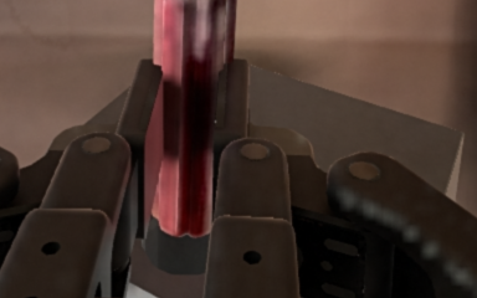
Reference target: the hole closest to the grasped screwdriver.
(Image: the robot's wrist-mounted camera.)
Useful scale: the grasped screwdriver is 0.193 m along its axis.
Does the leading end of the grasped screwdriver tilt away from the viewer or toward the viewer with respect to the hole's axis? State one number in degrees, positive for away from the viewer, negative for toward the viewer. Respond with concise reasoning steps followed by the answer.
If it were straight, the grasped screwdriver would be seen about 47° from end-on
It's seen about 48° from end-on
Its rear end leans 48 - 47 = 1° away from the viewer, so its leading end points toward the viewer
Answer: -1
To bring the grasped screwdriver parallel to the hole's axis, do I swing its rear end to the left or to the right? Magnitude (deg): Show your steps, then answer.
Leading end at [188, 216]
50 mm back along its center line: [192, 40]
If it were straight, that would be at [189, 43]
The difference has a component of 3.0 px to the right
At about 4.17 px/mm, that's 3.0 / 4.17 = 0.7 mm
Its rear end leans asin(0.7 / 50) = 1° that way, so its leading end points to the left
Answer: left, 1 degree
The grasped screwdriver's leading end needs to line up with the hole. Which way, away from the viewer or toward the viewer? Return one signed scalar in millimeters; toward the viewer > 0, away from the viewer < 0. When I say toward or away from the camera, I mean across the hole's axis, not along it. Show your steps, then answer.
Leading end at [188, 216], hole at [186, 237]
Gap along the axis ≈ 4.8 mm
Pushed straight in, it lands at [188, 232]
Its miss has a component of 5.8 px away from the viewer
Scale that way ≈ 3.11 px/mm
Offset = 5.8 / 3.11 = 1.9 mm
Answer: 1.9
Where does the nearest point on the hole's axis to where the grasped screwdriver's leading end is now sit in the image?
[186, 222]
